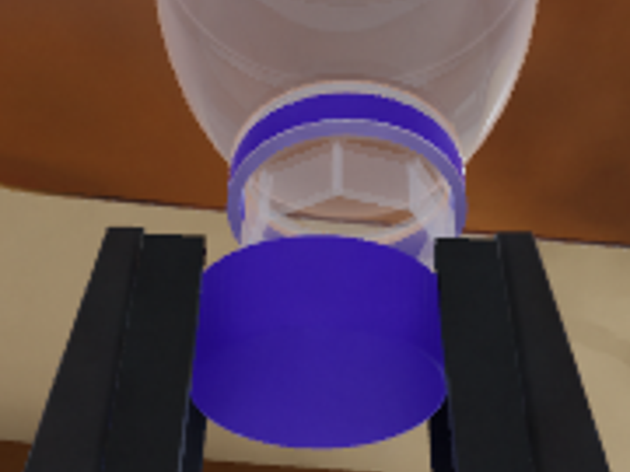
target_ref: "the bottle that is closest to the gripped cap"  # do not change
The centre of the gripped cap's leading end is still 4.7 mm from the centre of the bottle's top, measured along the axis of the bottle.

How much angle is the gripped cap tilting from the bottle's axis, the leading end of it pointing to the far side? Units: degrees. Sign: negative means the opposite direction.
-6
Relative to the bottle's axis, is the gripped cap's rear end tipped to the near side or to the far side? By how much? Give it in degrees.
Far side, 6 deg
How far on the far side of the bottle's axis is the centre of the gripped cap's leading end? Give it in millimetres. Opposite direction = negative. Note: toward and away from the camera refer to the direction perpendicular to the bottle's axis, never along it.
3.6
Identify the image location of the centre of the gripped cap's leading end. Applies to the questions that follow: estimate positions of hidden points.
x=318, y=311
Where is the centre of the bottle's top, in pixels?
x=346, y=264
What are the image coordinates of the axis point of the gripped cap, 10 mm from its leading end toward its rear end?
x=317, y=381
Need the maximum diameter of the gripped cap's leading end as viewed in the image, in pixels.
262 px
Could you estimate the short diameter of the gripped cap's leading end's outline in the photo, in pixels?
143 px
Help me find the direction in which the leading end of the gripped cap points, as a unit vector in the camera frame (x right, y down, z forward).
[0.02, -0.78, 0.62]
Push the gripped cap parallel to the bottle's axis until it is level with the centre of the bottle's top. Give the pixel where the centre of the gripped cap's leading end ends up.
x=319, y=282
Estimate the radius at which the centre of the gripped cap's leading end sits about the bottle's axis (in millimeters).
5.0 mm
